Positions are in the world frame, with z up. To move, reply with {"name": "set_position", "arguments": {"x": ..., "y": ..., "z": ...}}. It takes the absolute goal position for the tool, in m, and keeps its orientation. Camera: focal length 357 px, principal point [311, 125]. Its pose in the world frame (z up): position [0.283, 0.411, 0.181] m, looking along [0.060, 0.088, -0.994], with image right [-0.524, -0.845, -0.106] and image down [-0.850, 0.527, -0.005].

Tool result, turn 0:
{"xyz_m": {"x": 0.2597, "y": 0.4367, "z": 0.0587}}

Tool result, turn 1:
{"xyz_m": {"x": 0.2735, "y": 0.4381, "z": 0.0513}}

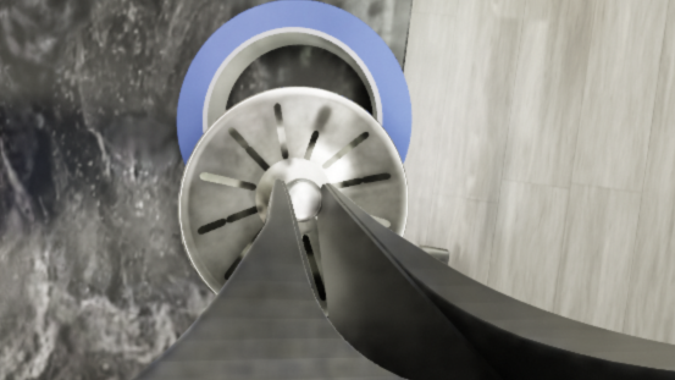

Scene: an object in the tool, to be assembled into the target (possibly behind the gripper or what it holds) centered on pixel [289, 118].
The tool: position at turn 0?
{"x": 0.2597, "y": 0.4367, "z": 0.0587}
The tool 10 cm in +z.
{"name": "set_position", "arguments": {"x": 0.2735, "y": 0.4381, "z": 0.1513}}
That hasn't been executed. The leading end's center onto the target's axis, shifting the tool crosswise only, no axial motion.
{"name": "set_position", "arguments": {"x": 0.3021, "y": 0.4253, "z": 0.0513}}
